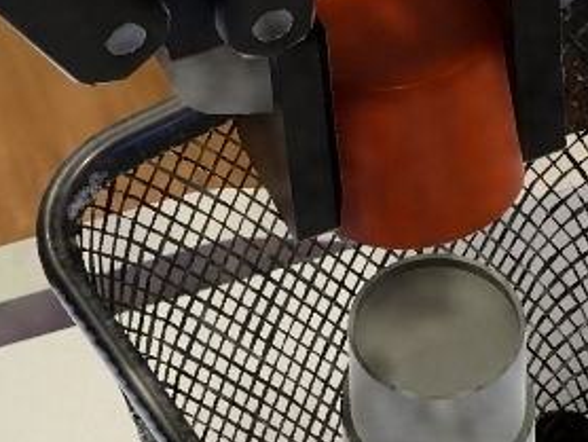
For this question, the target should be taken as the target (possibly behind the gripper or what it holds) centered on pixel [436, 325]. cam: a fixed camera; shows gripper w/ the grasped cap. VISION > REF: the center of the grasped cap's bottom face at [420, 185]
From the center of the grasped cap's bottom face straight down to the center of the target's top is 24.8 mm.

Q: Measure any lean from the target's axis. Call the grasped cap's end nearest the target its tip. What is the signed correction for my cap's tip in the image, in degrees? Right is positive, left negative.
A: -7°

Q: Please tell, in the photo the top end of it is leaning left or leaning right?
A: left

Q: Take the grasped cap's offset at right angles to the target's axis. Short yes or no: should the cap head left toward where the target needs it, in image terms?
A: No

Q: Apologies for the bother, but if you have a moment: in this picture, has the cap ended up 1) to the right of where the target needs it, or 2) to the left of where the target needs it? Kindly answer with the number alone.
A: 2

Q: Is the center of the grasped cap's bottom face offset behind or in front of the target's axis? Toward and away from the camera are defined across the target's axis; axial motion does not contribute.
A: Behind

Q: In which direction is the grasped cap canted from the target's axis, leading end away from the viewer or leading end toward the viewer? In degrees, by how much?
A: 17° toward

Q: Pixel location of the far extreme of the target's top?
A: [435, 252]

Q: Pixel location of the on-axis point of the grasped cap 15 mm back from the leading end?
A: [403, 92]

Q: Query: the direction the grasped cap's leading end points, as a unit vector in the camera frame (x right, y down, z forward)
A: [0.15, 0.76, 0.64]

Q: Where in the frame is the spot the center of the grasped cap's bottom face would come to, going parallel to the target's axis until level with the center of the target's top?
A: [422, 294]
